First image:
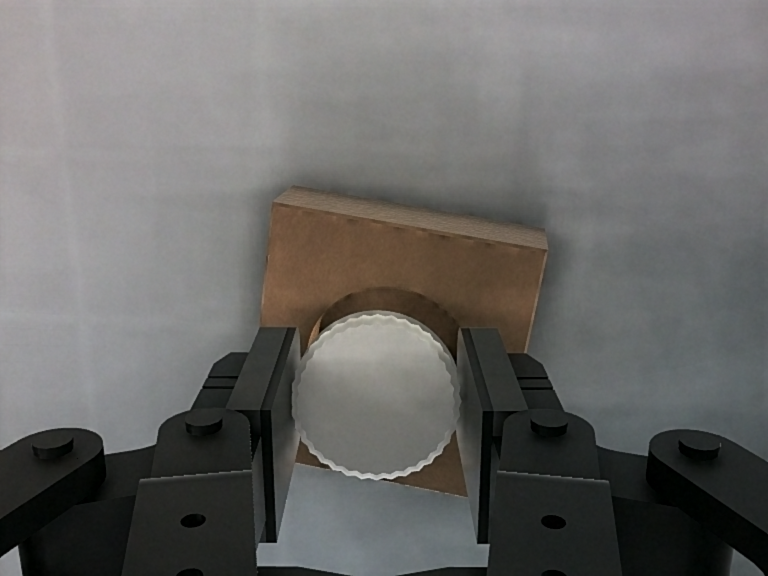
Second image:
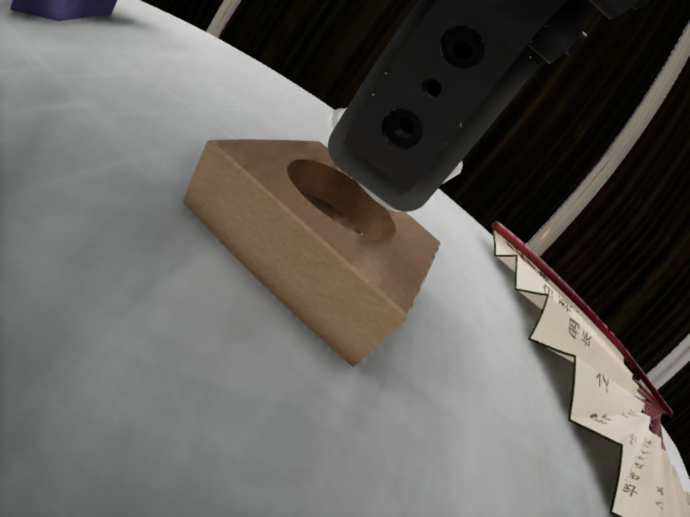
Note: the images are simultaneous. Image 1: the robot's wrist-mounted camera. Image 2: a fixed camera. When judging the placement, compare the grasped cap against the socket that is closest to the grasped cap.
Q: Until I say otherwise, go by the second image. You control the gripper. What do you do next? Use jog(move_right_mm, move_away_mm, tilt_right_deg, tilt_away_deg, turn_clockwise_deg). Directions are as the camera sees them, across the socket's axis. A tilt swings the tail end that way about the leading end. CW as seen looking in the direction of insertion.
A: jog(0.2, -0.5, -18, 10, 0)
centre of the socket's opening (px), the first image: (389, 366)
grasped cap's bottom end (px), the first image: (378, 392)
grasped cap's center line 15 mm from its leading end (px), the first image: (377, 400)
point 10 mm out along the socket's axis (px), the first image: (382, 386)
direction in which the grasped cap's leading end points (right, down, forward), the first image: [0.01, 0.02, 1.00]
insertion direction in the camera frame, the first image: [0.14, -0.30, 0.94]
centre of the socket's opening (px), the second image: (344, 195)
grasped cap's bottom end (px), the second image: (370, 158)
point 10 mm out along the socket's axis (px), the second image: (365, 165)
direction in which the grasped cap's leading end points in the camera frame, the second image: [-0.74, 0.40, 0.55]
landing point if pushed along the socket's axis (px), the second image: (343, 194)
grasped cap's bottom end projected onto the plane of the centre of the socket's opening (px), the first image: (387, 367)
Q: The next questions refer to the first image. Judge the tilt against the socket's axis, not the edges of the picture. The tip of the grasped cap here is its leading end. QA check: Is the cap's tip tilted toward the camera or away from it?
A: The tip is tilted 20° away from the camera.
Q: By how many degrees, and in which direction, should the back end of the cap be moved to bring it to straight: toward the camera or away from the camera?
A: 20°, away from the camera
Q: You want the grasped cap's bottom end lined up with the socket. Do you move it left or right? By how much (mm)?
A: right, 0.4 mm
